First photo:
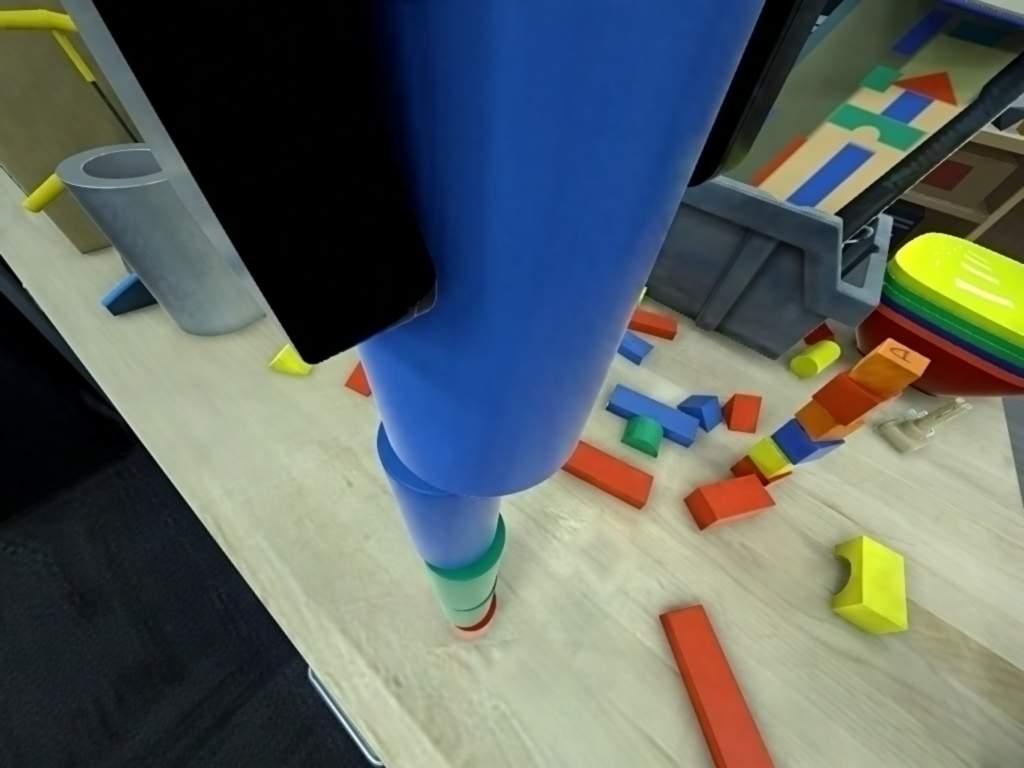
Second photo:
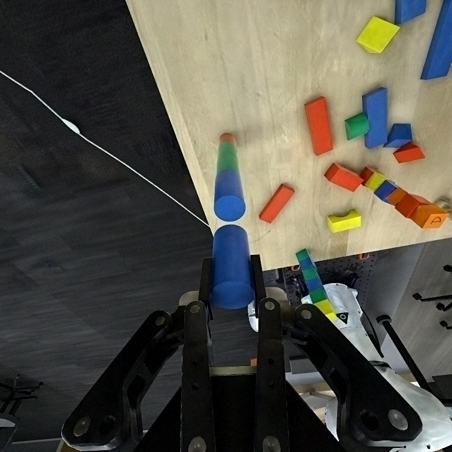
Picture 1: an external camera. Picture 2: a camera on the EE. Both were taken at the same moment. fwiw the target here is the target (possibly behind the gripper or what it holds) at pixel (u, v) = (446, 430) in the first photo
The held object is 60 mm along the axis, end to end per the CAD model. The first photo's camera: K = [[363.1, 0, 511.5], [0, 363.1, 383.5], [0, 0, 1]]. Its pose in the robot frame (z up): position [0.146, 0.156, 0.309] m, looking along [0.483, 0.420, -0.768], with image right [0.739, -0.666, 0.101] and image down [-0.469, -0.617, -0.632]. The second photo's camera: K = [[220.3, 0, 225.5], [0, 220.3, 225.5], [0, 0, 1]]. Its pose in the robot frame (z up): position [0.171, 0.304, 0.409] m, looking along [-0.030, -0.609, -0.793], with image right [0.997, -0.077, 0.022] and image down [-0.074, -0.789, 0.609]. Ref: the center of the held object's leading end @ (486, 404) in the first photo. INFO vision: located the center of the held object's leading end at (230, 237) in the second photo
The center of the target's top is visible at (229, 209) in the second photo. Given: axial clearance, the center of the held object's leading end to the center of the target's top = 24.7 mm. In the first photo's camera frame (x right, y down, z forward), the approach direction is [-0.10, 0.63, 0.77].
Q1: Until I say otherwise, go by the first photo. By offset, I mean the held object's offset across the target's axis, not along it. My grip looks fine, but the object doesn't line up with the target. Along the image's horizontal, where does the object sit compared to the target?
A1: To the right of it.
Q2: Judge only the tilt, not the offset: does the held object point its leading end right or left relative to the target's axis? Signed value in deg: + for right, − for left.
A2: 1
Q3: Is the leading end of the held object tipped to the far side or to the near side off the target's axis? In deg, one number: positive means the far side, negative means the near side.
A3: 0
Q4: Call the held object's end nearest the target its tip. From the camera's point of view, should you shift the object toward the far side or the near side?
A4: The far side
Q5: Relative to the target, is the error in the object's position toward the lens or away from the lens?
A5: Toward the lens
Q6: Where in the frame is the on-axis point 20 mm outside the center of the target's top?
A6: (441, 370)
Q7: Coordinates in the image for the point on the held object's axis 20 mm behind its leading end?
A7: (490, 295)
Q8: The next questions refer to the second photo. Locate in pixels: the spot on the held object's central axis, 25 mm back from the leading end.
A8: (231, 258)
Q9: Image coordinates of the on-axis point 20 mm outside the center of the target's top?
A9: (230, 222)
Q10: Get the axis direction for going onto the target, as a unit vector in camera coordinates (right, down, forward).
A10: [-0.02, -0.61, 0.79]
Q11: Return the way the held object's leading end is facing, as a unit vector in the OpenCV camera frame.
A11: [-0.01, -0.59, 0.80]
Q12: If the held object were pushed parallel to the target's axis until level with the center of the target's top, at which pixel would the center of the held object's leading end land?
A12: (229, 220)
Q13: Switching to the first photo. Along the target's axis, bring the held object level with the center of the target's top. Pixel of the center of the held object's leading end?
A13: (480, 476)
